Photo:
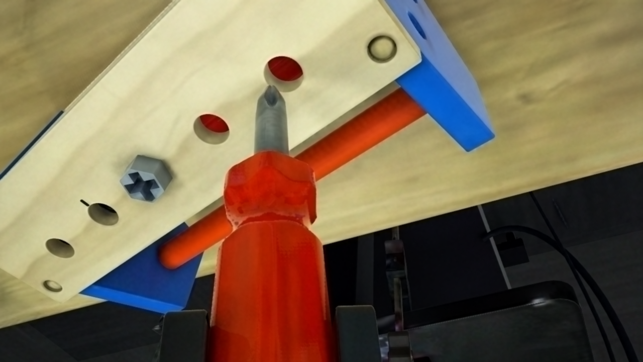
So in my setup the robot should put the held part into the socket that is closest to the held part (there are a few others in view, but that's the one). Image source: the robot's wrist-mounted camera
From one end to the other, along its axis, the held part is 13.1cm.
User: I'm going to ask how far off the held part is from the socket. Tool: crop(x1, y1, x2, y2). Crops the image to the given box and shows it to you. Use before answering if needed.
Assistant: crop(230, 10, 350, 130)
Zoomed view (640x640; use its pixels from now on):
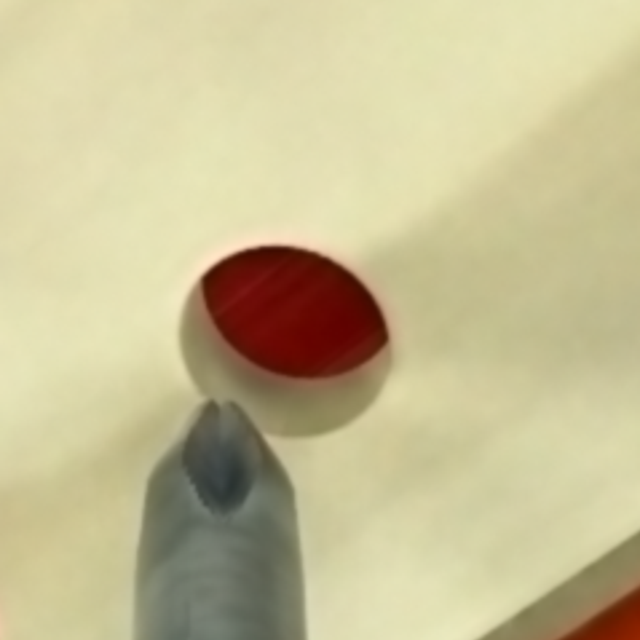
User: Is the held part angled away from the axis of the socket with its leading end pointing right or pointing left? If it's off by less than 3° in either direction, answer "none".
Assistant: Left
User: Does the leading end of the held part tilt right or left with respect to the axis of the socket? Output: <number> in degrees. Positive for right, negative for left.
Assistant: -9
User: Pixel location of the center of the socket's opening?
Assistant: [284, 345]
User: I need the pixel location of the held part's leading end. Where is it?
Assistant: [218, 424]
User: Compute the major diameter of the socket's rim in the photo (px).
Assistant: 212
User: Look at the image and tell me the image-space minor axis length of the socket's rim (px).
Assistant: 186
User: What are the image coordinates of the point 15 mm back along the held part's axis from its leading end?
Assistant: [219, 546]
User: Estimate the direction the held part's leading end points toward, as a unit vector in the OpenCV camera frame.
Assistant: [-0.08, -0.64, 0.76]
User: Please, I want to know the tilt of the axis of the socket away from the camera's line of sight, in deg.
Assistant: 28
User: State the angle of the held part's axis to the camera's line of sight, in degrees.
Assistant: 29
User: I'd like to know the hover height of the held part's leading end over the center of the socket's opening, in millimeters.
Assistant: 14
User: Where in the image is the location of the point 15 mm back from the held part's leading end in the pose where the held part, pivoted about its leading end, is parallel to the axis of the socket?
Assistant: [179, 541]
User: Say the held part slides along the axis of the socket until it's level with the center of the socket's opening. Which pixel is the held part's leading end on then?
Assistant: [249, 331]
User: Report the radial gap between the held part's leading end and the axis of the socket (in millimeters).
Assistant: 3
